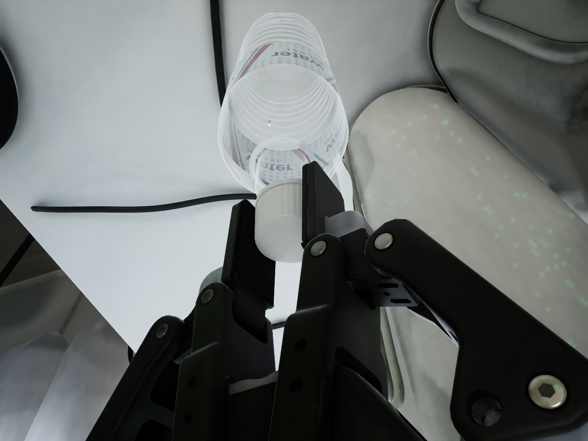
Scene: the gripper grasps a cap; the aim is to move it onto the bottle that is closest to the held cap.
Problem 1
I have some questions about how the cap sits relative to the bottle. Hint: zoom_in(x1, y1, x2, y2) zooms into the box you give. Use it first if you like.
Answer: zoom_in(230, 150, 360, 280)
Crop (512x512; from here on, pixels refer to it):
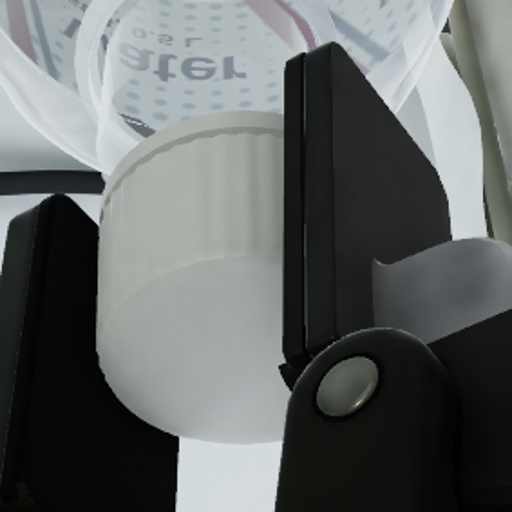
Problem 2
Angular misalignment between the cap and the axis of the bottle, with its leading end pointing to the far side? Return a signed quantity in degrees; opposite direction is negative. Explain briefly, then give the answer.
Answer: If it were straight, the cap would be seen about 34° from end-on
It's seen about 45° from end-on
Its tail end leans 45 - 34 = 11° to the far side, so its leading end points to the near side
So: -11
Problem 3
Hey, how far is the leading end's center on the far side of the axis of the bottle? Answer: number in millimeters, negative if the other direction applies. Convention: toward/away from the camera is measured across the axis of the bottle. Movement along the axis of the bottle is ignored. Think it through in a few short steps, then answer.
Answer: Leading end at (241, 217), bottle at (206, 149)
Gap along the axis ≈ 8.7 mm
Pushed straight on, it lands at (240, 169)
Its miss has a component of 20.3 px to the far side
Scale that way ≈ 8.46 px/mm
Offset = 20.3 / 8.46 = 2.4 mm
So: 2.4
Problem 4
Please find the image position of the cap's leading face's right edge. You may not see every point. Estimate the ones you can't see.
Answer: (383, 214)
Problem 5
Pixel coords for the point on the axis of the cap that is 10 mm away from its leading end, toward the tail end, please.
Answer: (244, 293)
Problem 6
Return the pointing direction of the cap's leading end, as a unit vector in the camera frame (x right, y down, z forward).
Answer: [-0.03, -0.73, 0.69]
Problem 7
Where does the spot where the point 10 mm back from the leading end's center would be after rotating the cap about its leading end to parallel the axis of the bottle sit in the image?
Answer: (243, 278)
